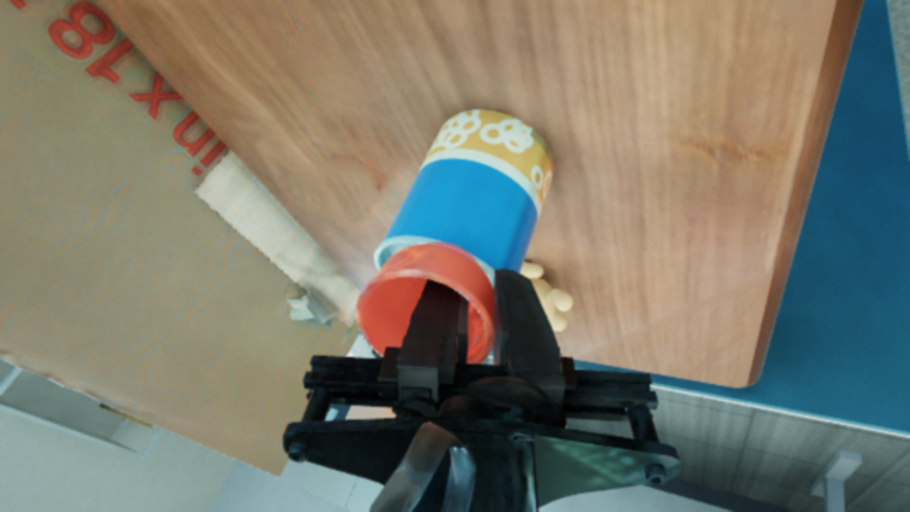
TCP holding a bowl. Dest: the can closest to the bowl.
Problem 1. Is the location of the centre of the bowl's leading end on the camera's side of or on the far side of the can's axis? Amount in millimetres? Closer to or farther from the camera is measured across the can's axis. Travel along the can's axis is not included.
camera's side, 29.4 mm
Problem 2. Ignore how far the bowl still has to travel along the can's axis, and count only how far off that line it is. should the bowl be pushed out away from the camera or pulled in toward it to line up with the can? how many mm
pushed out away from the camera, 29.4 mm
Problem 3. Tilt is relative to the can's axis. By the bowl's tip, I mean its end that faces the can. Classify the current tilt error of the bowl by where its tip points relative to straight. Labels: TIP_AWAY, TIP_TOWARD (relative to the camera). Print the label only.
TIP_AWAY
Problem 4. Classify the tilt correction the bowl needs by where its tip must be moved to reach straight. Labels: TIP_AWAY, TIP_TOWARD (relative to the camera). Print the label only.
TIP_TOWARD
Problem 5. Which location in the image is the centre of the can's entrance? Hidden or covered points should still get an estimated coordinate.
(440, 284)
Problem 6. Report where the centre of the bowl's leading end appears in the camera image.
(445, 271)
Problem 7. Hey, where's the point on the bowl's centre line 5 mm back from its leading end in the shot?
(442, 279)
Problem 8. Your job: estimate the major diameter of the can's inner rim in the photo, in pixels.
137 px
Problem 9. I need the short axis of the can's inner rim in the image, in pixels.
58 px
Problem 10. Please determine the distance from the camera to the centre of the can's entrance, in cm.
21.7 cm
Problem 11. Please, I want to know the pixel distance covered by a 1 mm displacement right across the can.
2.3
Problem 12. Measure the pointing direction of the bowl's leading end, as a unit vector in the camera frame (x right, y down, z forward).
[0.22, -0.57, 0.79]
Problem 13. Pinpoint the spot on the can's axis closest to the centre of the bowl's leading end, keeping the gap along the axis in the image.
(434, 300)
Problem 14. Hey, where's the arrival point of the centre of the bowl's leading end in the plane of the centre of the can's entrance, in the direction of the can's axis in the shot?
(452, 254)
